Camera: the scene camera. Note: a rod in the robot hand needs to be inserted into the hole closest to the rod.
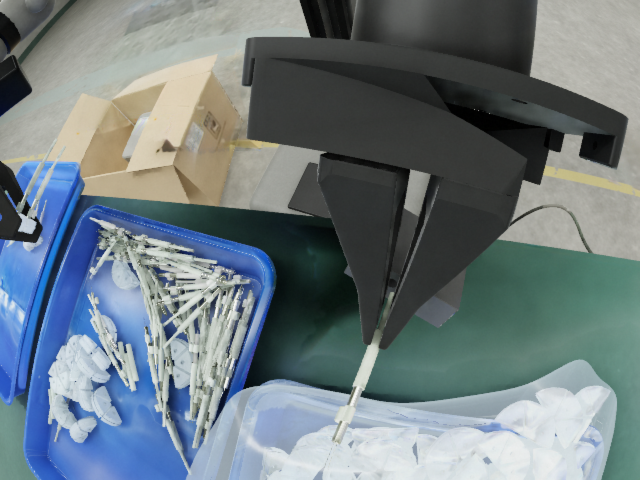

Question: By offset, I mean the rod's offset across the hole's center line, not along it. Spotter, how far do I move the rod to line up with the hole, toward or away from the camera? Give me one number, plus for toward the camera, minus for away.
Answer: +2.0 mm
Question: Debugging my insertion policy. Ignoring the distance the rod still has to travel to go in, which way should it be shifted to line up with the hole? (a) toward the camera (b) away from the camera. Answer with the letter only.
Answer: a
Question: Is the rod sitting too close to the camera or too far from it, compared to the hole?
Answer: Too far
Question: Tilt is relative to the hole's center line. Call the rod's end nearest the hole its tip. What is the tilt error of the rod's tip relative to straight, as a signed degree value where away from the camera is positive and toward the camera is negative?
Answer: -5°
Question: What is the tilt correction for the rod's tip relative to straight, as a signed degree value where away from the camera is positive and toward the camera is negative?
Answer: +5°
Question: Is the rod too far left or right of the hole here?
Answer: right
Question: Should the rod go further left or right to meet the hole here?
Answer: left
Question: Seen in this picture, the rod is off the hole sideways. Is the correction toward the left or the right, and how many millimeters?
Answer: Toward the left, 2.3 mm
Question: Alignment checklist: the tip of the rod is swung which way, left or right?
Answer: left
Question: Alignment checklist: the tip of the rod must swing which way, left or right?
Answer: right
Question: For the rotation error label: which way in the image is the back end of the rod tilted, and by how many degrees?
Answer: Right, 4°
